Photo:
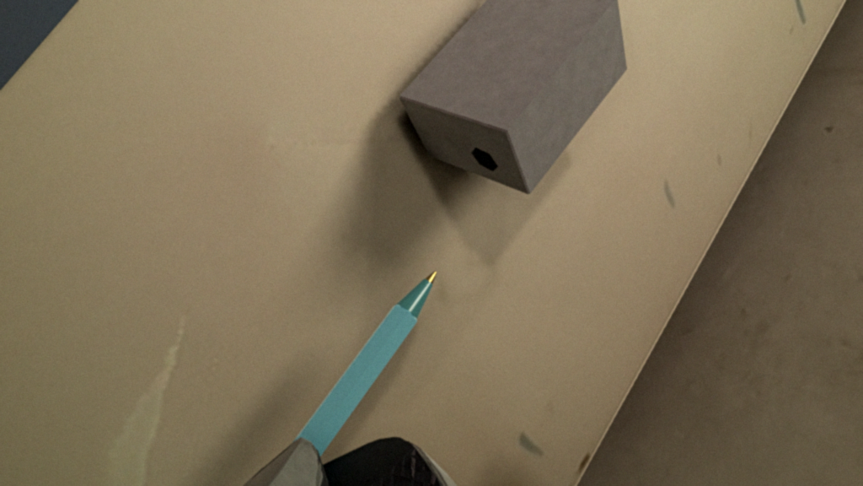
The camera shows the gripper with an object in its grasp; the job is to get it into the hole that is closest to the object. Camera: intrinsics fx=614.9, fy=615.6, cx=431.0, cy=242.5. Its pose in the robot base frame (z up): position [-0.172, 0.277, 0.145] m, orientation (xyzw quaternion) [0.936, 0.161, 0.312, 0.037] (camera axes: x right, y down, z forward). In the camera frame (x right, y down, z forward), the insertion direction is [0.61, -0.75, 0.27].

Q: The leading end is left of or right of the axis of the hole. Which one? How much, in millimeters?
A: right, 8.8 mm
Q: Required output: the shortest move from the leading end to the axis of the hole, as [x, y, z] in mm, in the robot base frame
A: [-8.7, 3.9, -1.6]
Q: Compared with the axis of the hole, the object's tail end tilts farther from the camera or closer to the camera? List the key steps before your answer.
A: If it were straight, the object would be seen about 76° from end-on
It's seen about 72° from end-on
Its tail end leans 76 - 72 = 4° closer to the camera, so its leading end points farther from the camera
So: closer
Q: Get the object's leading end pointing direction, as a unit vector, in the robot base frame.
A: [0.42, 0.90, -0.08]
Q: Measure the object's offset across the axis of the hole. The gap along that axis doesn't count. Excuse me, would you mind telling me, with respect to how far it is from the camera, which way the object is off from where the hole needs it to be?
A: Too far from the camera
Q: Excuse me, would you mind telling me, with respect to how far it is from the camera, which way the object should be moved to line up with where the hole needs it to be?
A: Nearer the camera
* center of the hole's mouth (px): (484,159)
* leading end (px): (435,272)
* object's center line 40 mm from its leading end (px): (343,398)
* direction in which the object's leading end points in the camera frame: [0.56, -0.75, 0.34]
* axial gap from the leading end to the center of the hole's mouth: 32.4 mm
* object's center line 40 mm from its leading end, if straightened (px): (337,394)
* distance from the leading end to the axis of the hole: 9.7 mm
